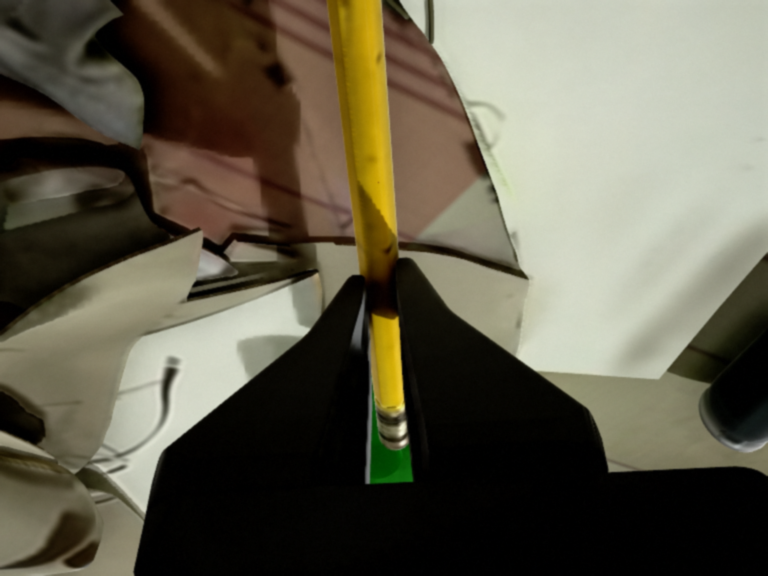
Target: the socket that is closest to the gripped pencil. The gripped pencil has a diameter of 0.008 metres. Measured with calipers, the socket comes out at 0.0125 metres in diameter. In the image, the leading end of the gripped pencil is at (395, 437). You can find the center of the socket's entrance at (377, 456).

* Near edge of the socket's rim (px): (380, 478)
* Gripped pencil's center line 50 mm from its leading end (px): (382, 308)
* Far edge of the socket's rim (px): (375, 434)
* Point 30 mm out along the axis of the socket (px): (368, 391)
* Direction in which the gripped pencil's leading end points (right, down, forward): [0.06, 0.65, 0.76]
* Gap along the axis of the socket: 9.1 mm
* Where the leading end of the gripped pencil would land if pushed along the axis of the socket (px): (397, 455)
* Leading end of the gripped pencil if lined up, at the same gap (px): (375, 438)
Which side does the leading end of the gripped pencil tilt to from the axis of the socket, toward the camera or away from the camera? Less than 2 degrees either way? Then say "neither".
neither
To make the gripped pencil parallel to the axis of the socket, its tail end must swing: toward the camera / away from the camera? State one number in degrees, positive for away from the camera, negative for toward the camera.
-1
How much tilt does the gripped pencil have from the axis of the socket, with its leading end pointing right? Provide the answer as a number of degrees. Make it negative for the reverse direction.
0
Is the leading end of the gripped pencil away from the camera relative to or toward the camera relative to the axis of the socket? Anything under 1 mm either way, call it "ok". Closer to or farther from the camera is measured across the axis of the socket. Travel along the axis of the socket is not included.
ok
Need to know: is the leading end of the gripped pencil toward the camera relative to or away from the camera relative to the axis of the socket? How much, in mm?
Toward, 0.5 mm
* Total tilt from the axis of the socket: 1 degree
